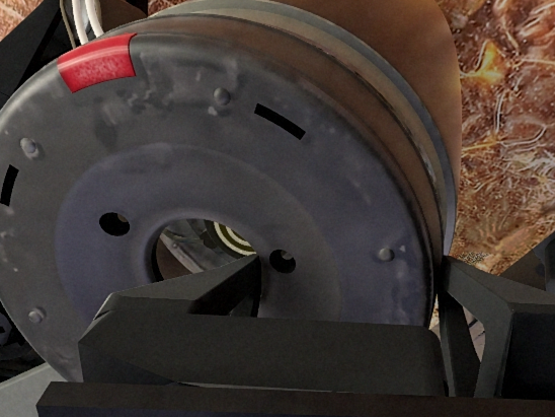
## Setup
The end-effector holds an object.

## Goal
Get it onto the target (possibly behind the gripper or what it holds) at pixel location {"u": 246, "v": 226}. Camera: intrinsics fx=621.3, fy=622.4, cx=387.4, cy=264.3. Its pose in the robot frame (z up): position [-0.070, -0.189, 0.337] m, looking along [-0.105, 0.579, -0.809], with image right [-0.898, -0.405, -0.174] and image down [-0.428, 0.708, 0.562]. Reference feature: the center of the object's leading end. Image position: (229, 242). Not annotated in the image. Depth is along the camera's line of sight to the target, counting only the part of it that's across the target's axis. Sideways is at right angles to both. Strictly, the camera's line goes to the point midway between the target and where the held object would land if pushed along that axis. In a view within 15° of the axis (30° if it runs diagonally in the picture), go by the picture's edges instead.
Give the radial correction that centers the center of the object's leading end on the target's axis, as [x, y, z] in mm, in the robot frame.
[-2.4, -2.5, 0.0]
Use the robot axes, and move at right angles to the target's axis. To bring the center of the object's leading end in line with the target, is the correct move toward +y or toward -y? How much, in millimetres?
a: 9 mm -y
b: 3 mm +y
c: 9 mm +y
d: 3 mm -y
d
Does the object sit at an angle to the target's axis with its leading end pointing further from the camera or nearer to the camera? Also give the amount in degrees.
6° further
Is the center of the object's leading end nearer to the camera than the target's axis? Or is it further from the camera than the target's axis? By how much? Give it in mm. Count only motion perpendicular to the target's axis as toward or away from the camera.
3 mm further
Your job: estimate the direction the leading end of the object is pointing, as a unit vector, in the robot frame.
[0.01, 0.11, -0.99]
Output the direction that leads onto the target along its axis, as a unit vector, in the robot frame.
[0.00, 0.00, -1.00]
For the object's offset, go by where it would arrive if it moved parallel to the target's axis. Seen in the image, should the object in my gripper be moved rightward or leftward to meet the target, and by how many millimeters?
Rightward, 2 mm
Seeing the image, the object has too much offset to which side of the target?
The left
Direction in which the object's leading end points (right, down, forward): [0.12, -0.49, 0.86]
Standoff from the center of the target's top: 10 mm
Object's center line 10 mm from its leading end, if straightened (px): (218, 257)
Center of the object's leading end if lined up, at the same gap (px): (237, 240)
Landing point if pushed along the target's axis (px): (239, 228)
